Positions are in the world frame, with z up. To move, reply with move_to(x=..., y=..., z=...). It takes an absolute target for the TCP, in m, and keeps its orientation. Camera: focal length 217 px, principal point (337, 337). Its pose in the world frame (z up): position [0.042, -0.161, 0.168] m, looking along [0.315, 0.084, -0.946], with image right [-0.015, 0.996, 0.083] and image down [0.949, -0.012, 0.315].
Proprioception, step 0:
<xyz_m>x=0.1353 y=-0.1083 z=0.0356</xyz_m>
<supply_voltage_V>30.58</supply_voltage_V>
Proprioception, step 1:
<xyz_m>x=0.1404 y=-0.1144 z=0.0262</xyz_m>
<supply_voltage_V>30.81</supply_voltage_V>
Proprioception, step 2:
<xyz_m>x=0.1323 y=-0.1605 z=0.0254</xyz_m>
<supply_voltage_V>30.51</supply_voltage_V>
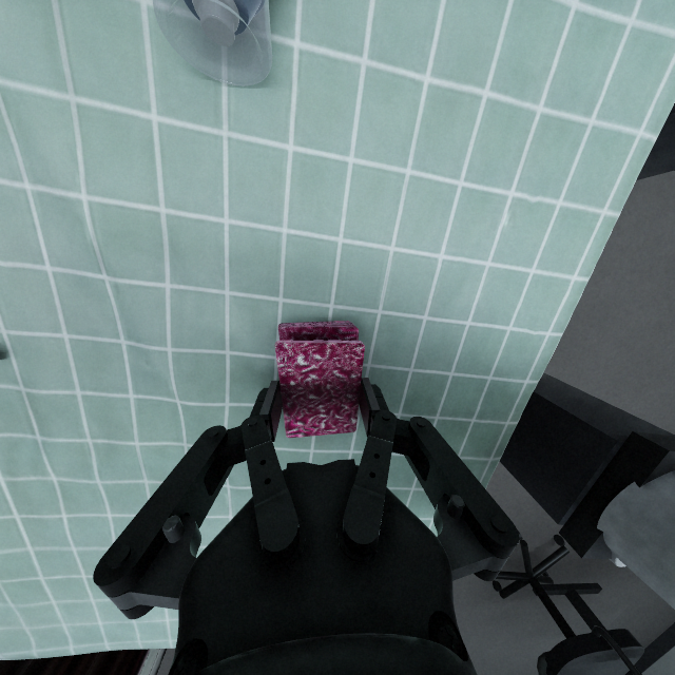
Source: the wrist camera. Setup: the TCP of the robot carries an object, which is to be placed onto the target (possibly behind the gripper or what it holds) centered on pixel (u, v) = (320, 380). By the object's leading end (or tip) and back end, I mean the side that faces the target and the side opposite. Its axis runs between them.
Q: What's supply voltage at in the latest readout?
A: 30.51 V

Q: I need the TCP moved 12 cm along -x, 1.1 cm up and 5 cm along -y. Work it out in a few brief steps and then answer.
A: Now at x=0.1323 y=-0.1605 z=0.0254
Move by x=-0.1200 y=-0.0500 z=0.0110
x: 0.1323 - 0.1200 = 0.0123
y: -0.1605 - 0.0500 = -0.2105
z: 0.0254 + 0.0110 = 0.0364
So: move_to(x=0.0123, y=-0.2105, z=0.0364)
